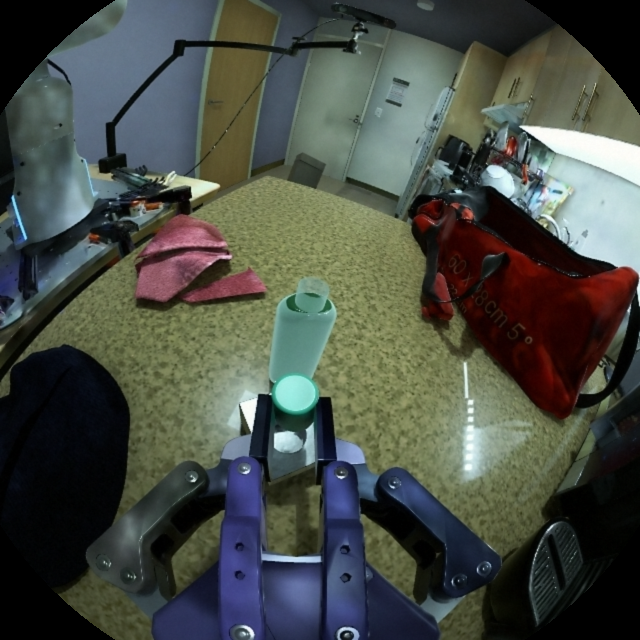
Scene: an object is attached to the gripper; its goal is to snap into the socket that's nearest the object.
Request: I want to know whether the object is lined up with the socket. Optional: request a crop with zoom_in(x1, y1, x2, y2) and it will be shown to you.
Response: zoom_in(240, 350, 350, 460)
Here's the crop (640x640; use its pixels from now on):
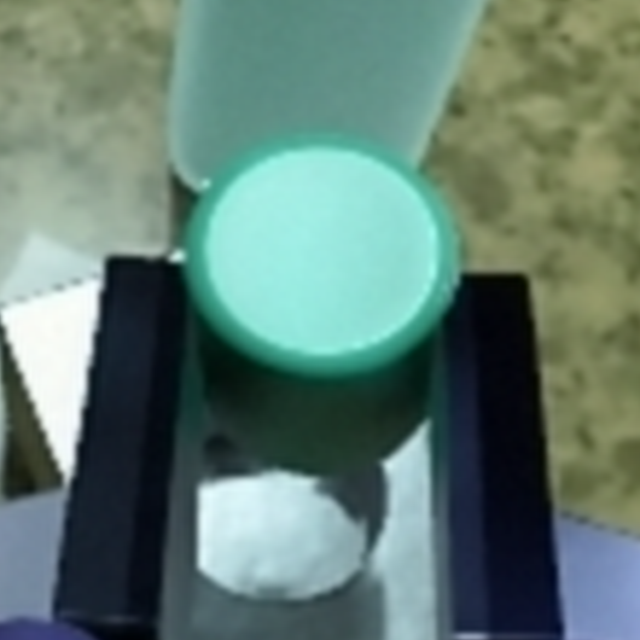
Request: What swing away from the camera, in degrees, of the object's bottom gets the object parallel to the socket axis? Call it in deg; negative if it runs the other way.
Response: -2
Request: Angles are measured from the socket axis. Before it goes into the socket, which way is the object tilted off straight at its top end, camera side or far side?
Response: Camera side
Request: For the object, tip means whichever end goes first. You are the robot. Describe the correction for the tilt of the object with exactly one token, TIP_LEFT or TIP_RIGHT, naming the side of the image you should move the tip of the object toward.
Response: TIP_LEFT
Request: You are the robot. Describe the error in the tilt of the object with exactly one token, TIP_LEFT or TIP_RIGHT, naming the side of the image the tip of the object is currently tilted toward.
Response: TIP_RIGHT
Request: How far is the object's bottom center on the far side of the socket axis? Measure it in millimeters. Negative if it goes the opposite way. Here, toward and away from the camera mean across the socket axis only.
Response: 1.5
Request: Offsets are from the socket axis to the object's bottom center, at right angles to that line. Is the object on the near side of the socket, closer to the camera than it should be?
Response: No
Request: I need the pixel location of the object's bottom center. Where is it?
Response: (319, 367)
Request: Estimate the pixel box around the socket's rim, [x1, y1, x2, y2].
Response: [160, 386, 388, 598]
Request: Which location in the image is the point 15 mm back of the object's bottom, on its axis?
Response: (319, 301)
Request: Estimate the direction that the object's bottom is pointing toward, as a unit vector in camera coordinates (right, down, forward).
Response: [-0.08, 0.68, 0.73]
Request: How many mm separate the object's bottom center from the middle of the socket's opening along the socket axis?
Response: 34.6 mm
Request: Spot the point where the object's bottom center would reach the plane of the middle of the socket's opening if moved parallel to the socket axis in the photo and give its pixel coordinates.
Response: (276, 477)
